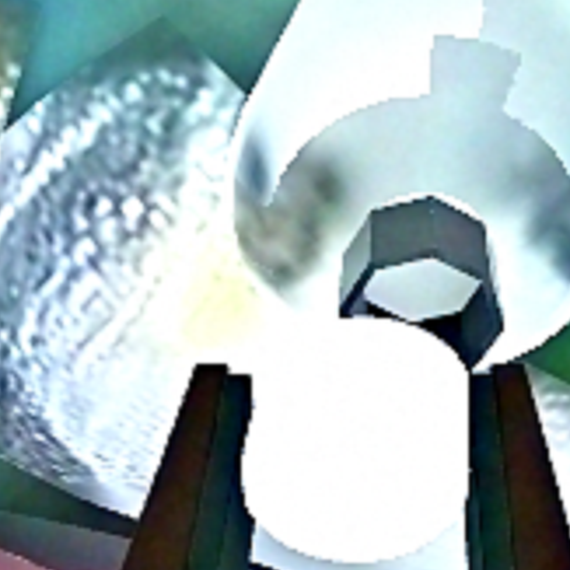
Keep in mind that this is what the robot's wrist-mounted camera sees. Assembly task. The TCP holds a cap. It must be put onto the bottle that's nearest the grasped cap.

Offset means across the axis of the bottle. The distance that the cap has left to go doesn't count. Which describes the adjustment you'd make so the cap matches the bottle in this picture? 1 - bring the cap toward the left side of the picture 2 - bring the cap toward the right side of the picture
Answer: 2
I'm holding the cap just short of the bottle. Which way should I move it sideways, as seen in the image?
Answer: Right.
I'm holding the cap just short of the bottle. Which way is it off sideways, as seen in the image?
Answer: Left.
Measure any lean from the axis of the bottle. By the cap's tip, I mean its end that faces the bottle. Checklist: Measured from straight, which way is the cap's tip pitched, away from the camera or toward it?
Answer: The tip is pitched 7° toward the camera.
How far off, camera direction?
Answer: 4.0 mm too far from the camera.
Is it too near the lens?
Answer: No
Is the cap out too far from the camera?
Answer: Yes
